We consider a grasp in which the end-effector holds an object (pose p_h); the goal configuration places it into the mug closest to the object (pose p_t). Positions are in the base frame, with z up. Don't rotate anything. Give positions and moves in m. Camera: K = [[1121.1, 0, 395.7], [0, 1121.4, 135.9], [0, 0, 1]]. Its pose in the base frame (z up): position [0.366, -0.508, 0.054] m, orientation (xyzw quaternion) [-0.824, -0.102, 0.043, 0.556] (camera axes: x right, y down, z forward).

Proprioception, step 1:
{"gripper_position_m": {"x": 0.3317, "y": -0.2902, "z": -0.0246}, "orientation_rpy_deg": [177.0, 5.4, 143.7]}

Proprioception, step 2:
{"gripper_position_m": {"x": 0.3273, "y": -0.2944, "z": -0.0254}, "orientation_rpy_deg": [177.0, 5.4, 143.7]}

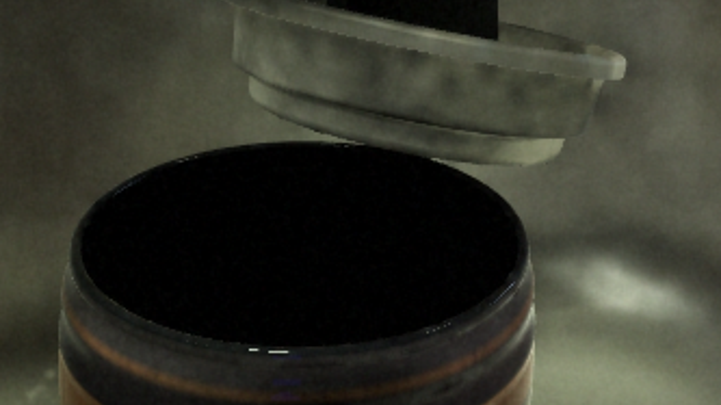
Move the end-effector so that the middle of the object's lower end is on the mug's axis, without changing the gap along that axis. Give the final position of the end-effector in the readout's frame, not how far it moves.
{"x": 0.3150, "y": -0.3237, "z": -0.0254}

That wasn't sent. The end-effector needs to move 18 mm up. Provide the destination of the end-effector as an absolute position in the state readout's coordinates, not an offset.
{"x": 0.3273, "y": -0.2944, "z": -0.0074}
